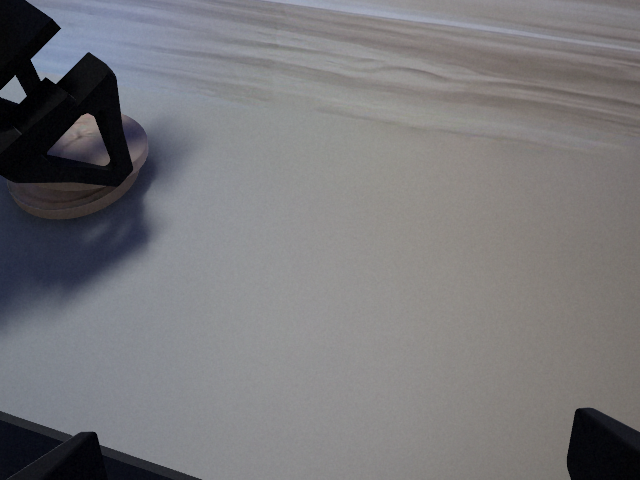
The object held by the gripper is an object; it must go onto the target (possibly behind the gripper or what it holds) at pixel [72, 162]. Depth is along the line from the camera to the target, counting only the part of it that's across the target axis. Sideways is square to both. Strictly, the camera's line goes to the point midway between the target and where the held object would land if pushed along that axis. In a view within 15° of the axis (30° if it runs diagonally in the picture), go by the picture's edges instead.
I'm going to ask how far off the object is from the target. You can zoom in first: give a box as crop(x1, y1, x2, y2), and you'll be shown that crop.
crop(0, 0, 300, 300)
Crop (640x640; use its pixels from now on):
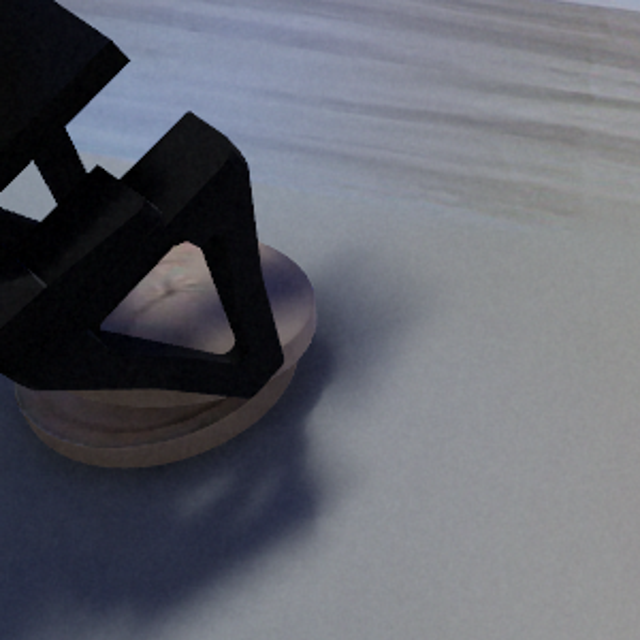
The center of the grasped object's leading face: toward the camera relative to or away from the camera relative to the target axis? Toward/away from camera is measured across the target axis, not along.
Toward
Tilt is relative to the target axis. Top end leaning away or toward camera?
away
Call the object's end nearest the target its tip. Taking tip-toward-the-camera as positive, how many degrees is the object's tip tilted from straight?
4 degrees
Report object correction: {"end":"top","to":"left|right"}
{"end":"top","to":"left"}
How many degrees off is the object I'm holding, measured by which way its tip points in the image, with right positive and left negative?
-13°
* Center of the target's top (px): [154, 347]
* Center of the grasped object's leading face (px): [171, 324]
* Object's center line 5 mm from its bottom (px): [169, 309]
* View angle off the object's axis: 57°
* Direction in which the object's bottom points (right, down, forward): [-0.13, 0.74, 0.66]
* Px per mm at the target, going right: 3.6
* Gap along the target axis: 9.9 mm
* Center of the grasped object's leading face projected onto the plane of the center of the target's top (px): [183, 349]
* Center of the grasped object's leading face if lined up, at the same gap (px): [142, 321]
